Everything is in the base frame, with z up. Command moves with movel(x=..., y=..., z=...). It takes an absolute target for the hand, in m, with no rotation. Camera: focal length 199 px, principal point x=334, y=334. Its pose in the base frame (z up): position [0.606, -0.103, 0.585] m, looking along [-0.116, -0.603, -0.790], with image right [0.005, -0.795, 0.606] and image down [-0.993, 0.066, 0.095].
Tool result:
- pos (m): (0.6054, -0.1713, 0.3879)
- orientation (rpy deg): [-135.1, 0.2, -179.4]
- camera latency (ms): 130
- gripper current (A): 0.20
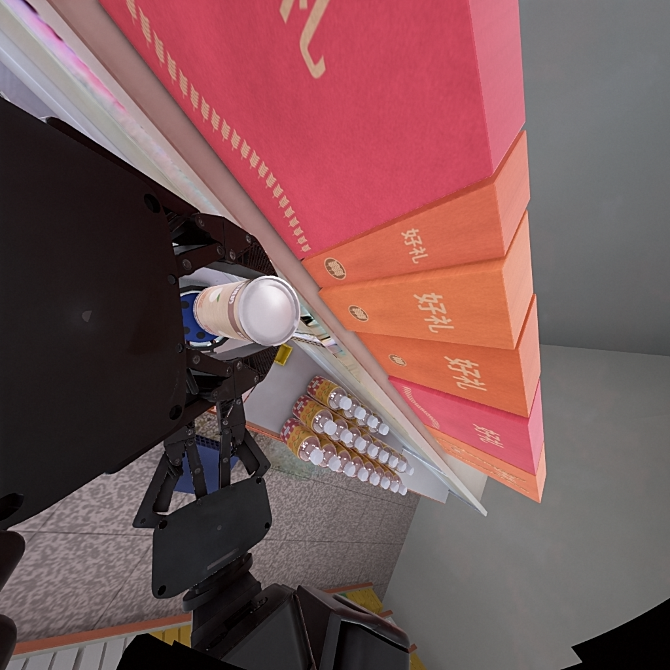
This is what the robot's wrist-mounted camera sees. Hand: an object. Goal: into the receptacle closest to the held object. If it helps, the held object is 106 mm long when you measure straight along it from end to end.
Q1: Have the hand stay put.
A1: movel(x=0.6054, y=-0.1713, z=0.3879)
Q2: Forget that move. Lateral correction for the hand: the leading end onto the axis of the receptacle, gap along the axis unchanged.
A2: movel(x=0.5958, y=-0.1484, z=0.3879)
